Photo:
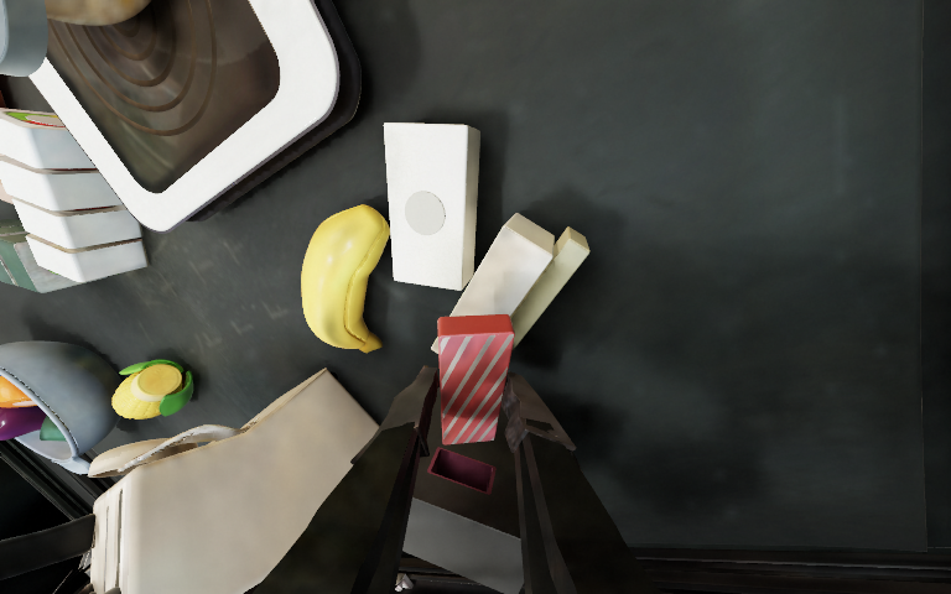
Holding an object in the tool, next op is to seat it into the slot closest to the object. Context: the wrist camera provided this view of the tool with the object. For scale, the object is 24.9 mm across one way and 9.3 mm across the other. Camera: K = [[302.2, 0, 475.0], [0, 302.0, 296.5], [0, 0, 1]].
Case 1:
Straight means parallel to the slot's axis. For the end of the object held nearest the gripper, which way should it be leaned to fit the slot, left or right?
right
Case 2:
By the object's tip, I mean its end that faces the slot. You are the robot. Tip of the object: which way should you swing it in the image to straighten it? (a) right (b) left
b
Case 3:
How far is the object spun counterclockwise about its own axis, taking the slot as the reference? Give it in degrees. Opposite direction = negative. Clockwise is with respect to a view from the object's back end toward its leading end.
23
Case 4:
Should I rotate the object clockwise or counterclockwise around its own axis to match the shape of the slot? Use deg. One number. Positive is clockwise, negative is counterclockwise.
23
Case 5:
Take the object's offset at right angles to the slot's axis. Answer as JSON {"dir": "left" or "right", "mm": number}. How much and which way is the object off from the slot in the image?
{"dir": "left", "mm": 1}
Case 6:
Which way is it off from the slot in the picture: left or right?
Left
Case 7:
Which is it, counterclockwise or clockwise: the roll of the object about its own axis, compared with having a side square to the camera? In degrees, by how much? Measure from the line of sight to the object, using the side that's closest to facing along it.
counterclockwise, 10°
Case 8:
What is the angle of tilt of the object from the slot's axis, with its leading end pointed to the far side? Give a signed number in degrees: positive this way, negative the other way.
14
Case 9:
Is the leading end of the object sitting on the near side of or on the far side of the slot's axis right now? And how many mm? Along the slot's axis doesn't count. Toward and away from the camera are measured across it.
far side, 4 mm
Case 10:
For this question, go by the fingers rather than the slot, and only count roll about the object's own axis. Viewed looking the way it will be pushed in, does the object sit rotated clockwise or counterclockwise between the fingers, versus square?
counterclockwise
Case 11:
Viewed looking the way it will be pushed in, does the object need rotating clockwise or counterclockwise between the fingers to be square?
clockwise
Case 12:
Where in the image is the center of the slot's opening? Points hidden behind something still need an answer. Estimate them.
(462, 469)
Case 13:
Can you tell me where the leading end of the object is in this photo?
(467, 433)
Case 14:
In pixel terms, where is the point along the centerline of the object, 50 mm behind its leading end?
(472, 371)
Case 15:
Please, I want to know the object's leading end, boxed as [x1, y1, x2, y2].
[442, 422, 494, 445]
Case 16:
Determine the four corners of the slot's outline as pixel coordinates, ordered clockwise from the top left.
(440, 448), (493, 467), (487, 492), (430, 471)
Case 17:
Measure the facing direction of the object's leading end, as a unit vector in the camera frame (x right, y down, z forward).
[-0.05, 0.77, 0.64]
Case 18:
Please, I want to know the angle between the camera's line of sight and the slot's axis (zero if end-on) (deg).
35°
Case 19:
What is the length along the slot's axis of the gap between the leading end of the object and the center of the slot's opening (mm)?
21 mm
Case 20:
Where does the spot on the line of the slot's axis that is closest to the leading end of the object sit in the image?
(468, 441)
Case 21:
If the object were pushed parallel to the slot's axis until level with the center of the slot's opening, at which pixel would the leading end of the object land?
(462, 461)
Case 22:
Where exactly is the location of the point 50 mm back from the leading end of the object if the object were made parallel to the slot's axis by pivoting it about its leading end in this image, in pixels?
(485, 350)
